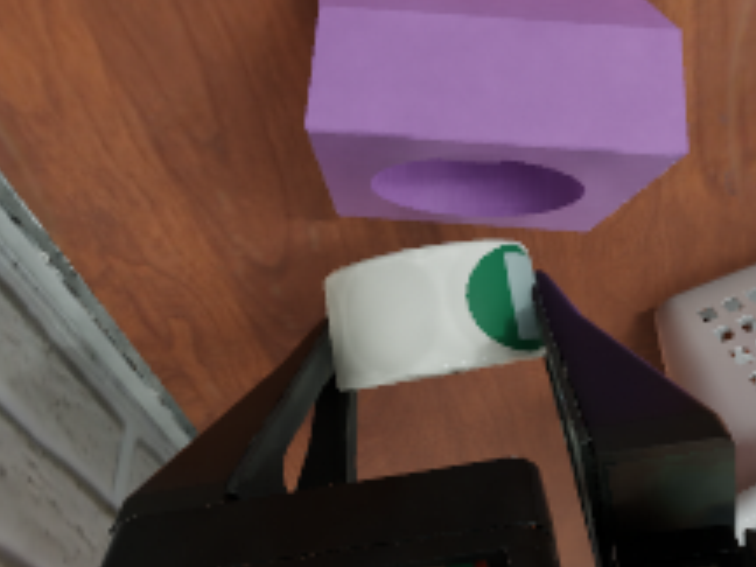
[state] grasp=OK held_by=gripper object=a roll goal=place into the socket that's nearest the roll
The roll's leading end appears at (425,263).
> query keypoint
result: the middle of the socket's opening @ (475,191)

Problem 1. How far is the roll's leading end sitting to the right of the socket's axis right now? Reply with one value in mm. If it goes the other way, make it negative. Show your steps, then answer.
Leading end at (425,263), socket at (475,191)
Gap along the axis ≈ 18.5 mm
Pushed straight in, it lands at (429,196)
Its miss has a component of 46.4 px to the left
Scale that way ≈ 3.76 px/mm
Offset = 46.4 / 3.76 = 12.3 mm
=> -12.3

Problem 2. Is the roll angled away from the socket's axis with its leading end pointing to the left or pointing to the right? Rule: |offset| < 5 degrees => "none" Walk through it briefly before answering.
Leading end at (425,263)
20 mm back along its center line: (438,341)
If it were straight, that would be at (420,341)
The difference has a component of 17.6 px to the right
At about 3.92 px/mm, that's 17.6 / 3.92 = 4.5 mm
Its back end leans asin(4.5 / 20) = 13° that way, so its leading end points to the left
=> Left
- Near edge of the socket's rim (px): (481,157)
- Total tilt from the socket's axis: 13 degrees
